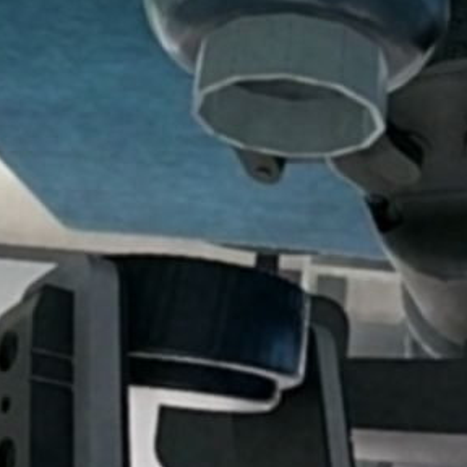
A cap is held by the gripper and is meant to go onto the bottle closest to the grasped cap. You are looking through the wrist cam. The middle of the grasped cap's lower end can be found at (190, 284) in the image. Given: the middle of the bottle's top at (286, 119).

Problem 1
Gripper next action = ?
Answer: Shift the cap 13.6 mm right and 1.8 mm toward the camera. Then guide it straight on.
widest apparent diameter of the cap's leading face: 240 px
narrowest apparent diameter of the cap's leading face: 55 px
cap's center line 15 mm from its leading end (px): (179, 369)
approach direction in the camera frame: [0.12, -0.98, 0.18]
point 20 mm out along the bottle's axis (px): (276, 223)
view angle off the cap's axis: 77°
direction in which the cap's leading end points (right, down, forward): [0.12, -0.97, 0.20]
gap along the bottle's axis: 32.2 mm
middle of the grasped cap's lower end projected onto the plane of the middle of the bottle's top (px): (212, 115)
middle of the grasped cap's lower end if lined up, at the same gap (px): (269, 291)
